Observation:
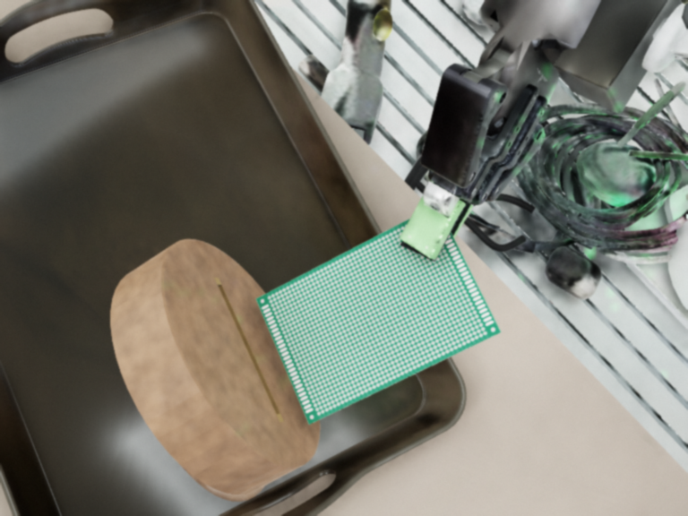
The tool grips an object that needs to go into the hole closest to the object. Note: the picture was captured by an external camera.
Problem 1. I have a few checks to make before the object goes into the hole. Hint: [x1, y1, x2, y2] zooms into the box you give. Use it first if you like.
[180, 106, 590, 516]
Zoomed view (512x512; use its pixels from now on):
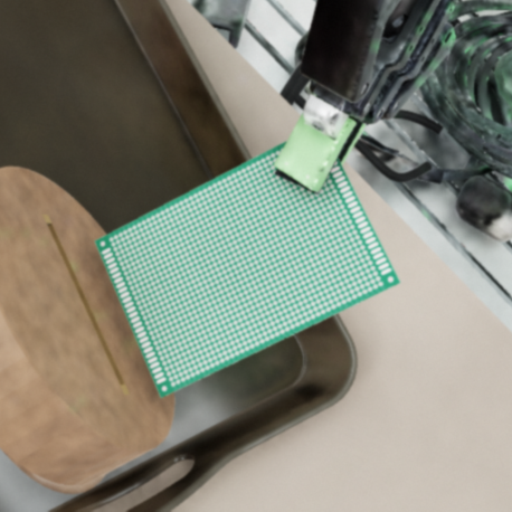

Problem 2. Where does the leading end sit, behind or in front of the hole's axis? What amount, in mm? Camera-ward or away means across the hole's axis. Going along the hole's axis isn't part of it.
10.3 mm behind

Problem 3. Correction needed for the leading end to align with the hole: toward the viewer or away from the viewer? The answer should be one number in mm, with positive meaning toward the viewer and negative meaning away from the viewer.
10.3

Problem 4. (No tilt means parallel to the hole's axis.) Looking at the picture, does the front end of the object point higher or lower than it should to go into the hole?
higher

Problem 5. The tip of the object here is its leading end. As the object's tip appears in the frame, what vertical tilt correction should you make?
Tip tilted down

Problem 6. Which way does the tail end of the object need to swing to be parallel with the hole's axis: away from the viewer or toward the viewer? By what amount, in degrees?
4.8° toward

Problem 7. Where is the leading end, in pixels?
[127, 317]

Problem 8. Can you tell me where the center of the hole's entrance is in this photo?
[85, 302]

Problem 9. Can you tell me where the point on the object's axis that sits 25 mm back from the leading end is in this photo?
[173, 294]

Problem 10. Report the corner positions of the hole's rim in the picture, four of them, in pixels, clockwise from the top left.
[46, 222], [51, 223], [125, 384], [120, 385]

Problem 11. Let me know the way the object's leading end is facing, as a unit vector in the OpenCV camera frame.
[-0.87, 0.45, 0.18]

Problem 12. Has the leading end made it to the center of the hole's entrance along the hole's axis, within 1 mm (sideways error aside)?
no

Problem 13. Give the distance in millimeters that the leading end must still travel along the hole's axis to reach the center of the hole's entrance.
9.9 mm

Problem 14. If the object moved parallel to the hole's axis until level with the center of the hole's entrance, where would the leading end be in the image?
[110, 327]
